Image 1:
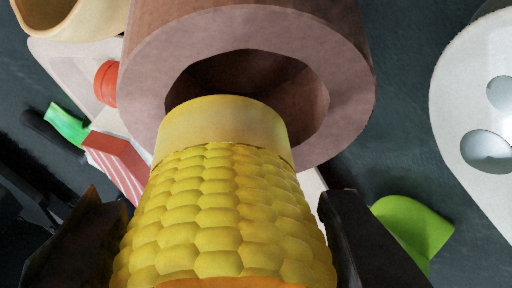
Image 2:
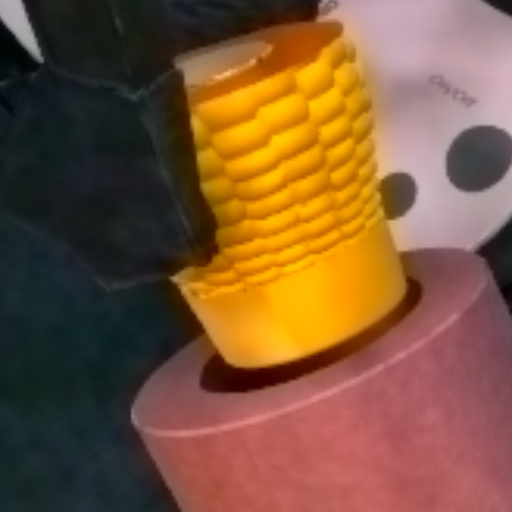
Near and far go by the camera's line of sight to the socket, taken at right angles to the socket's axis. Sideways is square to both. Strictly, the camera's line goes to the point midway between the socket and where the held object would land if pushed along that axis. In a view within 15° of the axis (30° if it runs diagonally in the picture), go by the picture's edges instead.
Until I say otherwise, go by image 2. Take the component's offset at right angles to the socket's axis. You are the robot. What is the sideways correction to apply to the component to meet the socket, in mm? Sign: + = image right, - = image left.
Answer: -1 mm
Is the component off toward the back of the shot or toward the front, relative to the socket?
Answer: Toward the front
